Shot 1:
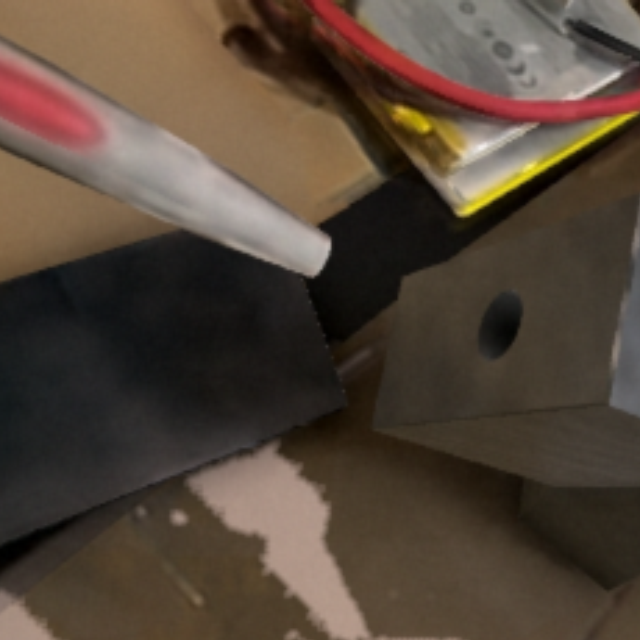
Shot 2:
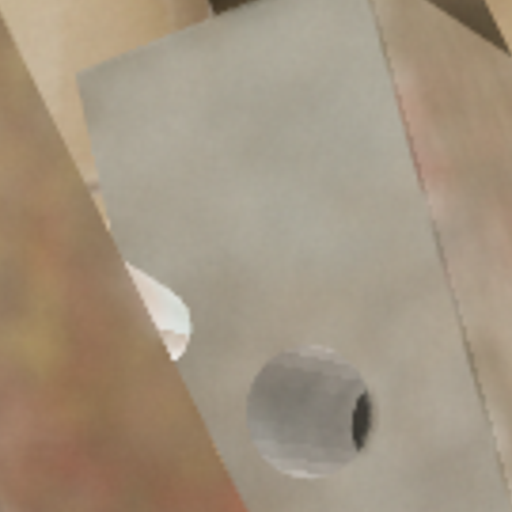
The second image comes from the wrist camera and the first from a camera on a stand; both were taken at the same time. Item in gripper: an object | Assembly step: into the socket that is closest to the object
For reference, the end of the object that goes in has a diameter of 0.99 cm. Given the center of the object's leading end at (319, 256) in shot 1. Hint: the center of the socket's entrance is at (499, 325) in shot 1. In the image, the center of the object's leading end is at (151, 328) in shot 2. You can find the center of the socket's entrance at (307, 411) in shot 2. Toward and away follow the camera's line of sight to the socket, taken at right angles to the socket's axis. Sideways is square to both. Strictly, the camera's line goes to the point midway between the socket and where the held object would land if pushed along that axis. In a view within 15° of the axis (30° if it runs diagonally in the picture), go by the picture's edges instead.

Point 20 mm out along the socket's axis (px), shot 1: (382, 276)
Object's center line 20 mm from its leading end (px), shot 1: (175, 182)
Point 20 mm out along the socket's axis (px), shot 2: (203, 395)
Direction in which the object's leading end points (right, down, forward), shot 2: [0.48, 0.15, 0.86]
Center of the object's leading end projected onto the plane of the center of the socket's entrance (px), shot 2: (301, 359)
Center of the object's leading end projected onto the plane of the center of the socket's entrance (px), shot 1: (484, 325)
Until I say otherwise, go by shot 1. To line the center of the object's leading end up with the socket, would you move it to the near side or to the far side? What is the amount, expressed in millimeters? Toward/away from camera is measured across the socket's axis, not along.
4 mm to the near side
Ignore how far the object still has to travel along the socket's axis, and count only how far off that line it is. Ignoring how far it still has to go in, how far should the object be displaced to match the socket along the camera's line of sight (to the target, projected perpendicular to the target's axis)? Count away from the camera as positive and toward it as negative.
-4 mm
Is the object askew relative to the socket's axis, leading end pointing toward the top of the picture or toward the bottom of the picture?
Down
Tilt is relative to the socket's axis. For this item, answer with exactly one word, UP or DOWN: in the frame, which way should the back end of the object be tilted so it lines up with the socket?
DOWN
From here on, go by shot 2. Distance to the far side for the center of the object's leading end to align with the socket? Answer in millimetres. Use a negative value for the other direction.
-1
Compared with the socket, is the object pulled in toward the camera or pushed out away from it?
Pushed out
